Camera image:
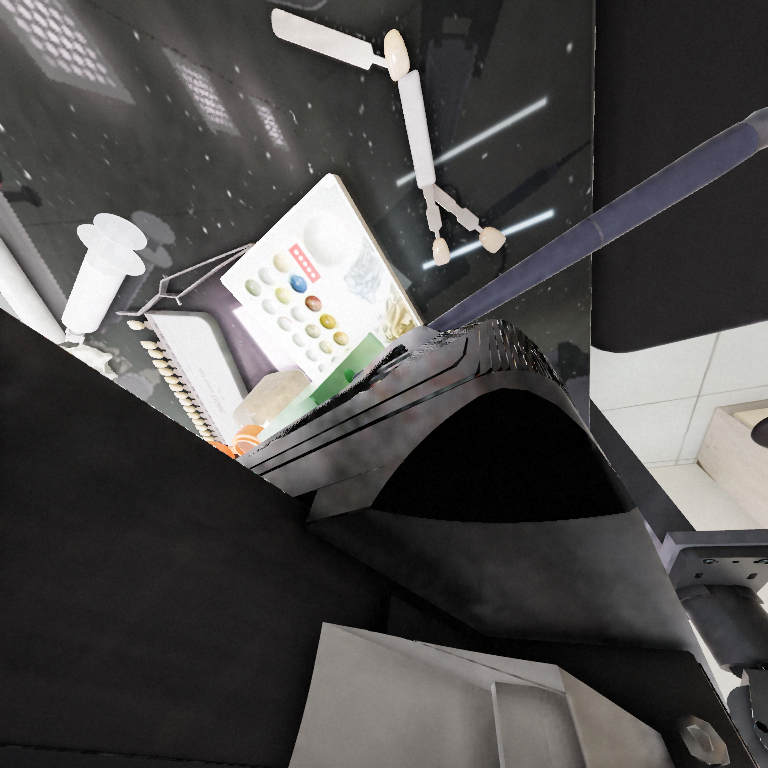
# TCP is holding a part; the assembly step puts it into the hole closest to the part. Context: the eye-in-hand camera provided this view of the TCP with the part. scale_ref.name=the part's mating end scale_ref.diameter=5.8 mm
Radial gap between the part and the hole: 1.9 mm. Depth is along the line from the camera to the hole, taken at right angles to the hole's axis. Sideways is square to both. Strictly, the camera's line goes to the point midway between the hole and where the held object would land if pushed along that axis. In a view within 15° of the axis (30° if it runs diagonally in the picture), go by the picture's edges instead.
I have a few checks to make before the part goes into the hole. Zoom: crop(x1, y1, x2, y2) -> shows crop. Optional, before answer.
crop(300, 340, 400, 440)
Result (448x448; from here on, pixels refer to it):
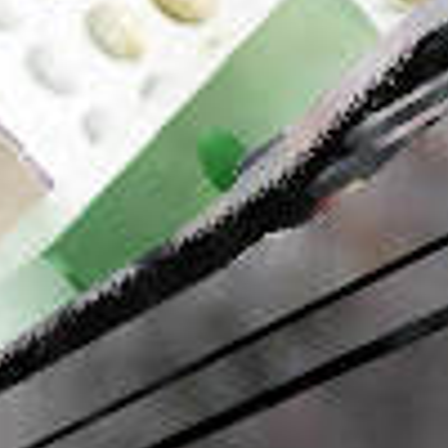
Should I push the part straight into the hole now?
No. Swing the part's back end 3.0° toward the top of the picture and 2.9° nearer to the camera, pivoting on its leading end. Shift the part 2.2 mm toward the top of the picture and 5.0 mm further from the camera. Then slide it straight in.
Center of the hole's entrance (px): (232, 167)
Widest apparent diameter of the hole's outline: 89 px
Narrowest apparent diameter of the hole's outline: 50 px
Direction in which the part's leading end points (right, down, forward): [-0.78, 0.45, 0.44]
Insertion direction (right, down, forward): [-0.73, 0.47, 0.49]
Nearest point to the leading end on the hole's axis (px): (255, 150)
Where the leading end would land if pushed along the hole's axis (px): (222, 200)
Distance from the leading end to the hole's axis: 5.5 mm
